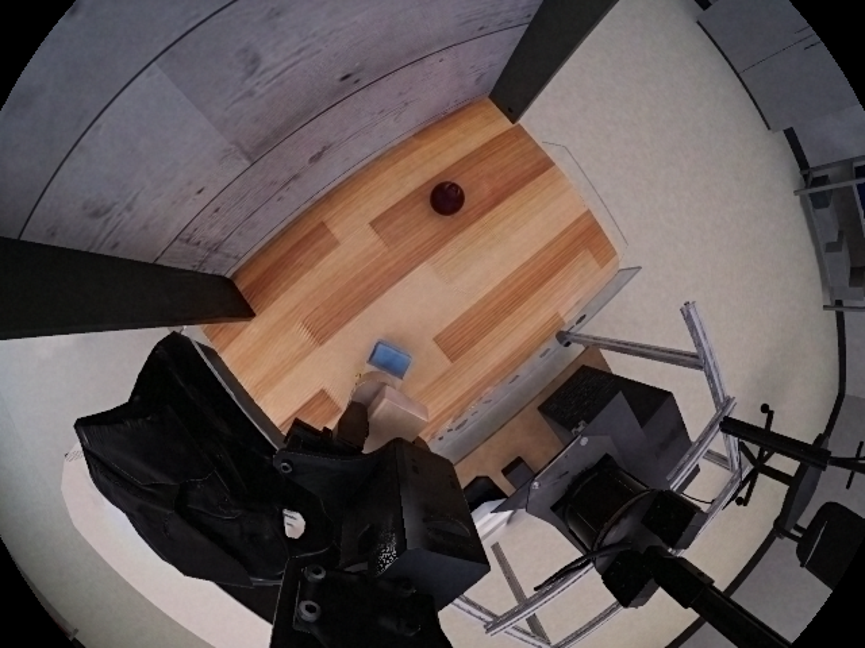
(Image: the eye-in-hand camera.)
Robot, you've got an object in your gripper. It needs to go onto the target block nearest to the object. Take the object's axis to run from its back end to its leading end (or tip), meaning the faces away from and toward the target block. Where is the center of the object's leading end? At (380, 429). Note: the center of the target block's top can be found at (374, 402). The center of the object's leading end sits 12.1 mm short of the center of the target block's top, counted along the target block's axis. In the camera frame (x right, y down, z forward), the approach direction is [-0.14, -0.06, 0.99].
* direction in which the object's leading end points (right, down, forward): [-0.05, -0.36, 0.93]

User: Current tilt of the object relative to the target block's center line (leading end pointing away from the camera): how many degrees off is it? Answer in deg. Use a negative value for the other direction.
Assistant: -18
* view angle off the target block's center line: 17°
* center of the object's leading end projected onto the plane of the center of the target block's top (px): (380, 422)

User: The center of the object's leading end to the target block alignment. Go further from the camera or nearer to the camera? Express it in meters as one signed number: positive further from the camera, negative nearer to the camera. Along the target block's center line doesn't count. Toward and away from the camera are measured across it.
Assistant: -0.013

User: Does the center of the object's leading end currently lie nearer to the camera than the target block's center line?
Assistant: no
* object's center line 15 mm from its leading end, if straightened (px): (379, 439)
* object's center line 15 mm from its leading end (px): (378, 446)
